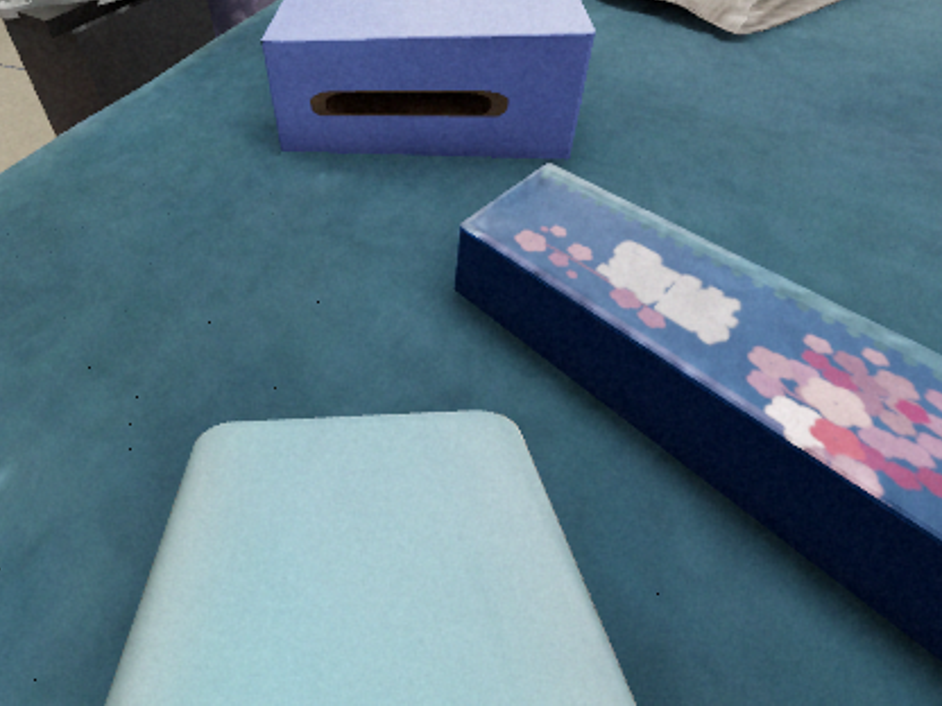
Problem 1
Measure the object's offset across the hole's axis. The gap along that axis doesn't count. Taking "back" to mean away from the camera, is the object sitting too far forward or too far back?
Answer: too far forward
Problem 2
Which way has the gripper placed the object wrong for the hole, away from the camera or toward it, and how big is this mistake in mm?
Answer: Toward the camera, 14 mm.
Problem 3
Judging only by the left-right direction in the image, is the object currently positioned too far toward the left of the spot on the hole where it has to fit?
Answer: Yes
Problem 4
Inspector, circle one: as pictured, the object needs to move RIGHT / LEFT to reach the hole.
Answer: Right
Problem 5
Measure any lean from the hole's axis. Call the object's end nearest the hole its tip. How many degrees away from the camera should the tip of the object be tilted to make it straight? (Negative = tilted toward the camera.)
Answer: -24°
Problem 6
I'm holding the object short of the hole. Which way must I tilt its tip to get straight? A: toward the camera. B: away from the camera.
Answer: A
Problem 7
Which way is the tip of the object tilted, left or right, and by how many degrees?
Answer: Left, 7 degrees
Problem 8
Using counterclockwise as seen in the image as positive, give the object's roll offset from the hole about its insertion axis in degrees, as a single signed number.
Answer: 2
